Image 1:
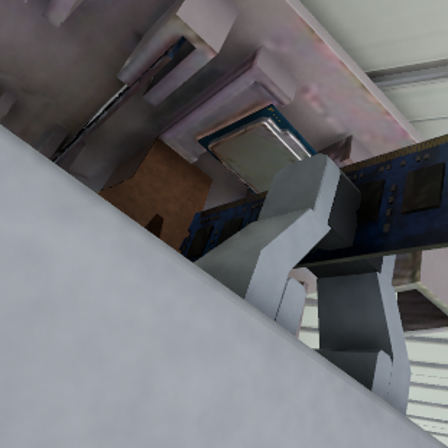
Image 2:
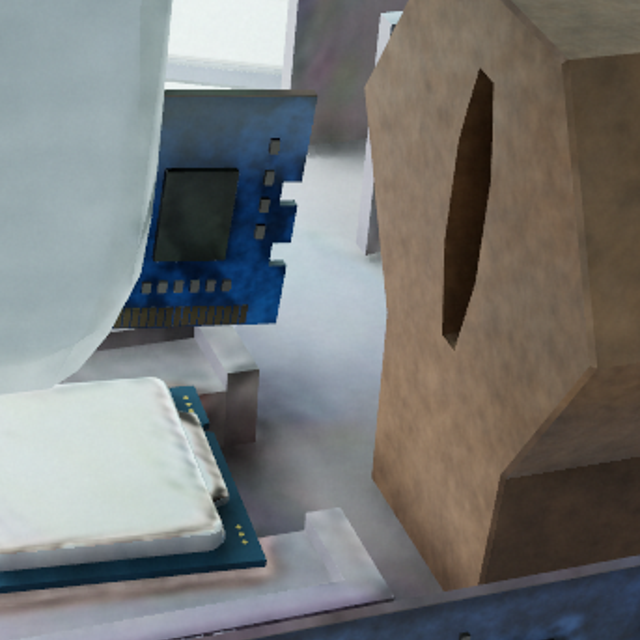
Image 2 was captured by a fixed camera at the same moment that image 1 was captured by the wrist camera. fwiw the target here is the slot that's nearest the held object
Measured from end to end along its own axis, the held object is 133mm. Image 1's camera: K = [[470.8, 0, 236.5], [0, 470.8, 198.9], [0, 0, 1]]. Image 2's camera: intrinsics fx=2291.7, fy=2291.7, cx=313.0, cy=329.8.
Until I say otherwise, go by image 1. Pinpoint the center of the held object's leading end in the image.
(181, 248)
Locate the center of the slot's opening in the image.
(142, 252)
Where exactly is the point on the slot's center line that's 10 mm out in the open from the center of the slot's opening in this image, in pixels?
(156, 246)
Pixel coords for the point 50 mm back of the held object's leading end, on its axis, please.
(285, 223)
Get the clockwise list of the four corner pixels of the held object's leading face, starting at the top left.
(195, 213), (197, 215), (165, 286), (163, 284)
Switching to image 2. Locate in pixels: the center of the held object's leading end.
(294, 210)
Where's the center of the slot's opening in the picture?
(466, 214)
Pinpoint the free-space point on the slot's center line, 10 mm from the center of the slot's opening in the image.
(386, 223)
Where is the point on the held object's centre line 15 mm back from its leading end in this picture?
(168, 212)
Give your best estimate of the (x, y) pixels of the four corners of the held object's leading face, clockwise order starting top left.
(314, 91), (317, 96), (276, 322), (273, 316)
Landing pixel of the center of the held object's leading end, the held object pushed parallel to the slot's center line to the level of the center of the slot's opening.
(450, 191)
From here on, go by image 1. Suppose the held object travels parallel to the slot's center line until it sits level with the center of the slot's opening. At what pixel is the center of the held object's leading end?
(152, 259)
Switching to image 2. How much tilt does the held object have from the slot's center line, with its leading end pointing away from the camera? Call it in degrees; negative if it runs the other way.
-0.1
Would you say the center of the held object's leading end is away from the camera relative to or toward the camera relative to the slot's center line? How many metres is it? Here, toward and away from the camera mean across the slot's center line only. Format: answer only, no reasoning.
Away, 0.0039 m
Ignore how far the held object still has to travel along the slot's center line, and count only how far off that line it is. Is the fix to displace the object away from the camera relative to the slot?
No
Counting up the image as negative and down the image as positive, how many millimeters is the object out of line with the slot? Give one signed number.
-2.8 mm
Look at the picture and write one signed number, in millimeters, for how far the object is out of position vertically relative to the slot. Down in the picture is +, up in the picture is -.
-2.8 mm
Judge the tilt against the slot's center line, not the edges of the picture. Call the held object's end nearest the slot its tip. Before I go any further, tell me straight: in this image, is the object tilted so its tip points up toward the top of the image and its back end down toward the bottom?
No
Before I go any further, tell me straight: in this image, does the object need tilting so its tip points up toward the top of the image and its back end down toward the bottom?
Yes
